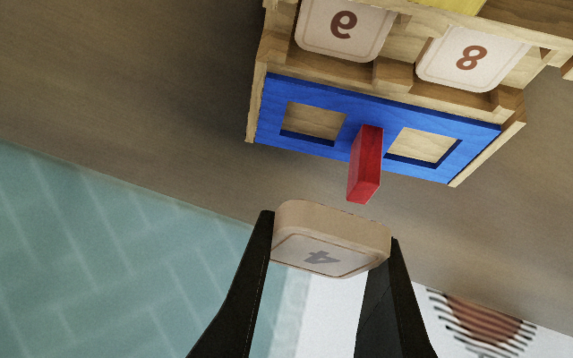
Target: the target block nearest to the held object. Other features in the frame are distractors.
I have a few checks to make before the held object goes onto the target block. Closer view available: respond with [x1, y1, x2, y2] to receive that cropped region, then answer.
[150, 0, 500, 350]
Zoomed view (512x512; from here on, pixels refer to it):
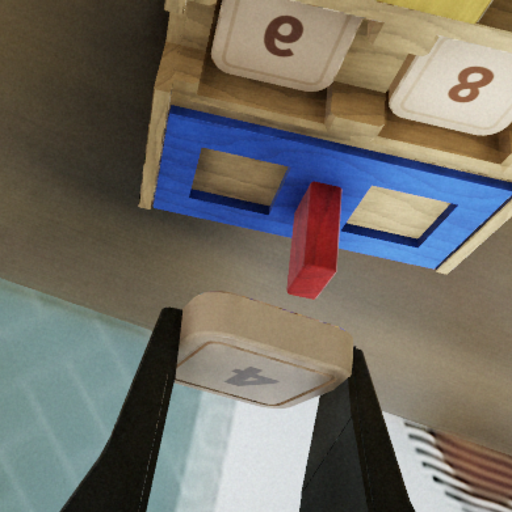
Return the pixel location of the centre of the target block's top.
(283, 37)
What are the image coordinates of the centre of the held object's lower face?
(250, 335)
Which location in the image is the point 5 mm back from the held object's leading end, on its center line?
(247, 363)
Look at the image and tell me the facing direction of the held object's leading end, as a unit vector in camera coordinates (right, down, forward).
[0.16, -0.87, 0.47]
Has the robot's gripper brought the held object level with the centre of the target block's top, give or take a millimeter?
No
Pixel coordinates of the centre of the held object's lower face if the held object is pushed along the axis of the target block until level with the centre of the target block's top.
(285, 69)
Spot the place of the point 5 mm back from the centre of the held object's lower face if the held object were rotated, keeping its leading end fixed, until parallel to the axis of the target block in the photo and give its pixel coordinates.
(247, 363)
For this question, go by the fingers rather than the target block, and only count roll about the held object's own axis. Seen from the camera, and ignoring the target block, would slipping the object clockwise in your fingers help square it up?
No
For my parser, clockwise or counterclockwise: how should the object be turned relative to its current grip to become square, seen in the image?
counterclockwise
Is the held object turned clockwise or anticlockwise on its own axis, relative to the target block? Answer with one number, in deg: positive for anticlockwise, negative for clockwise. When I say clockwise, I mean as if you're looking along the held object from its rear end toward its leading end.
-13.0
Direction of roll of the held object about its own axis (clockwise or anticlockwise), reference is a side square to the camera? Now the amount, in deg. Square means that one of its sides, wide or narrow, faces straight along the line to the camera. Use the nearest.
Clockwise, 22.9 degrees
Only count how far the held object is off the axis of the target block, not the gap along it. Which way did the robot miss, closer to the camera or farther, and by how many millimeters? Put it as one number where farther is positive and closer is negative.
+9 mm
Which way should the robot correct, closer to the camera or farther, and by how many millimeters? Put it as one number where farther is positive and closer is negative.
-9 mm
